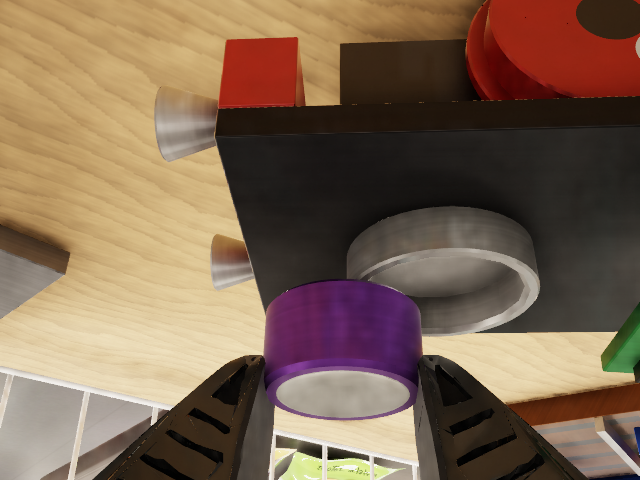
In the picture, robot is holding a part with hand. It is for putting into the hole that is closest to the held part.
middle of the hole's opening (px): (442, 298)
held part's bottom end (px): (342, 313)
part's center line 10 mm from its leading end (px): (342, 395)
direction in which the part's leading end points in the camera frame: [0.02, -0.84, 0.54]
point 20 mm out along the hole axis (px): (455, 467)
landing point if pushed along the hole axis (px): (342, 291)
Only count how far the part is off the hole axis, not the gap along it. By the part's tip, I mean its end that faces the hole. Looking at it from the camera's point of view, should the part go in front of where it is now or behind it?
behind
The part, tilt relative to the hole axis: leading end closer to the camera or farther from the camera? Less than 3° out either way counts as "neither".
neither
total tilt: 1°
